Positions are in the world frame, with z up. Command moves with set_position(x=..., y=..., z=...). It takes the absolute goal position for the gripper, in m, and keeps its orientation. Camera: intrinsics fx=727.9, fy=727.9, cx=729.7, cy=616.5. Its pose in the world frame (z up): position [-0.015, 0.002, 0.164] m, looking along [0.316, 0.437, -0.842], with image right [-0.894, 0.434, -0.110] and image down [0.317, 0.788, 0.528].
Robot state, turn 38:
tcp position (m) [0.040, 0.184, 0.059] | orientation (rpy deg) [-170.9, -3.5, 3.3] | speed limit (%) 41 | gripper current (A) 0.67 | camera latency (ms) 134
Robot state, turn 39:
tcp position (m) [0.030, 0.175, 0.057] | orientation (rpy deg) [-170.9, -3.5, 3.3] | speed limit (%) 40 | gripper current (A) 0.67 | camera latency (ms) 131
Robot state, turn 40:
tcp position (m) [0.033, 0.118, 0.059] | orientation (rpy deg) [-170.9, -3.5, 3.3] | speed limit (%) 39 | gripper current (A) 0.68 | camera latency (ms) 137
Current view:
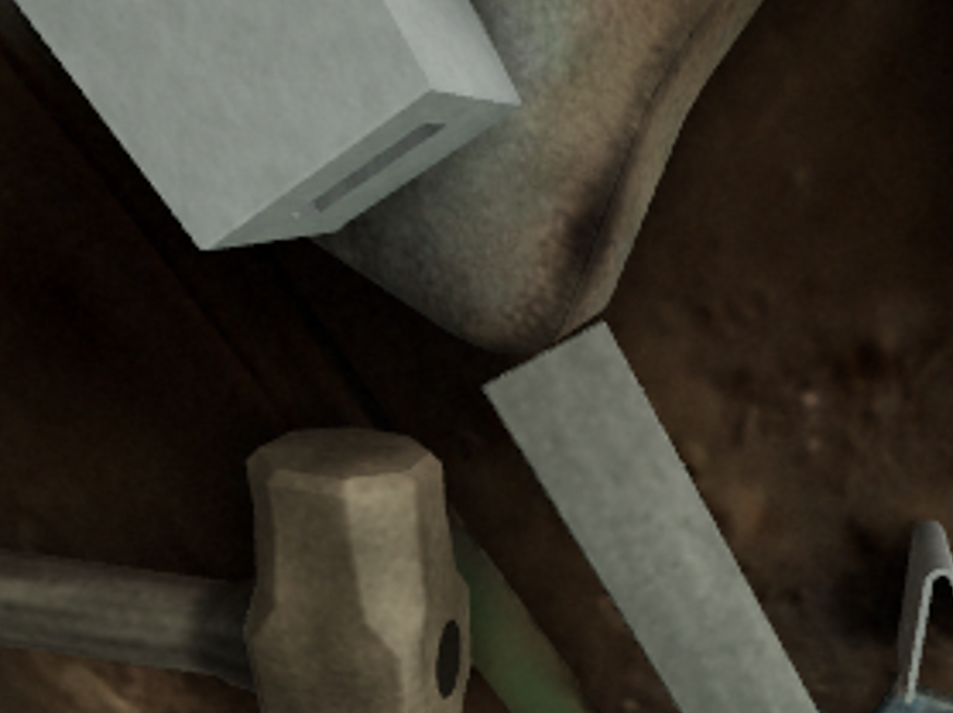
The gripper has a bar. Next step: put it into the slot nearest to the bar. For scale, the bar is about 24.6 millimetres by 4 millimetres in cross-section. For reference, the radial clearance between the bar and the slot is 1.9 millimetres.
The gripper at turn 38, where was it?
[0.040, 0.184, 0.059]

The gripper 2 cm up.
set_position(x=0.033, y=0.118, z=0.079)

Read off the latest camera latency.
137 ms
